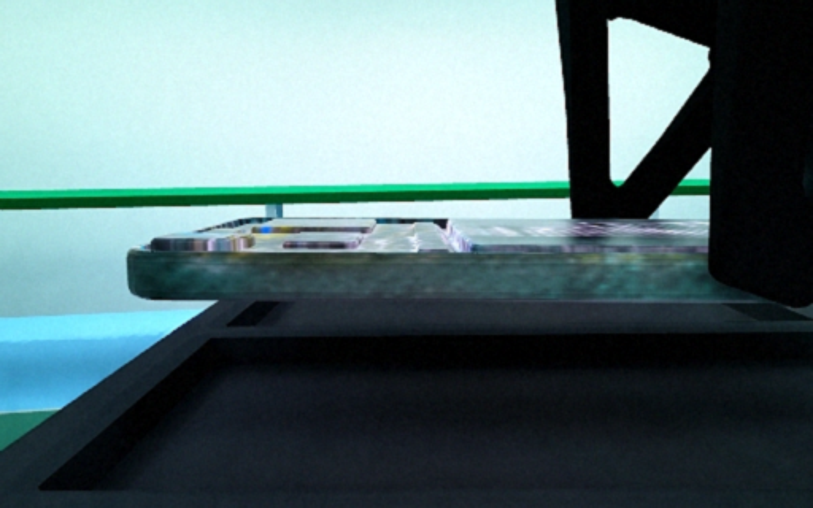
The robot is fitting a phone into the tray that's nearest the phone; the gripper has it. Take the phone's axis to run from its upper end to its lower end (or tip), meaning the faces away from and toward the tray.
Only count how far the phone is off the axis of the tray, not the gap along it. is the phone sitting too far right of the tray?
yes
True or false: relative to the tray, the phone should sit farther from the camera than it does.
False
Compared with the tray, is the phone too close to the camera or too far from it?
Too far
